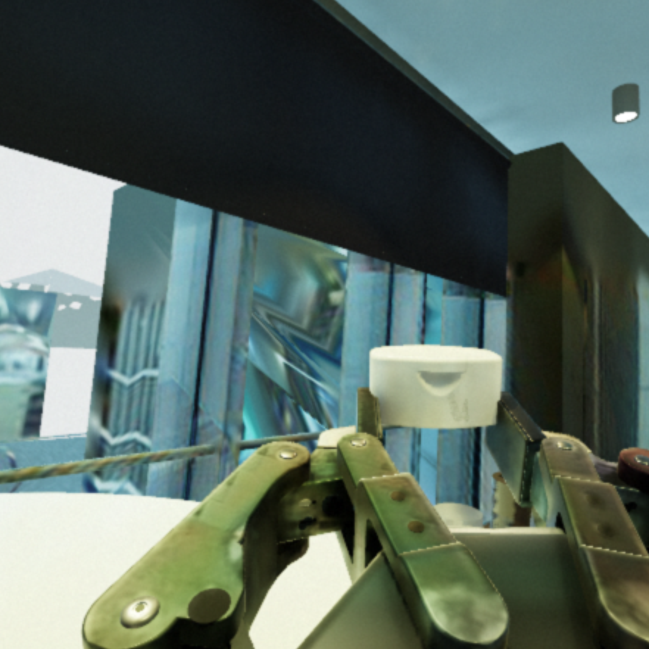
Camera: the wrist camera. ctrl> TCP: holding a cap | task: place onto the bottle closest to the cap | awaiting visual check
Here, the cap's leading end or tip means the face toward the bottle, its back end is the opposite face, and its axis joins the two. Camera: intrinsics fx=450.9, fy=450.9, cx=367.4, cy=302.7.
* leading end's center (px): (432, 415)
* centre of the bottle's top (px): (456, 511)
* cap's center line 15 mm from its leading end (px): (434, 374)
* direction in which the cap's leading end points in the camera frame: [-0.02, 1.00, 0.06]
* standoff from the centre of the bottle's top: 32.4 mm
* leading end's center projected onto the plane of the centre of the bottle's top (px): (430, 508)
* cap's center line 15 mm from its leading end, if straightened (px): (433, 373)

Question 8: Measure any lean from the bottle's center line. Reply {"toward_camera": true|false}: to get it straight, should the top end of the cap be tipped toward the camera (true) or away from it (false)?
{"toward_camera": false}

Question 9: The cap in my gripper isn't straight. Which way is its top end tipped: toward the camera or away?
Toward the camera.
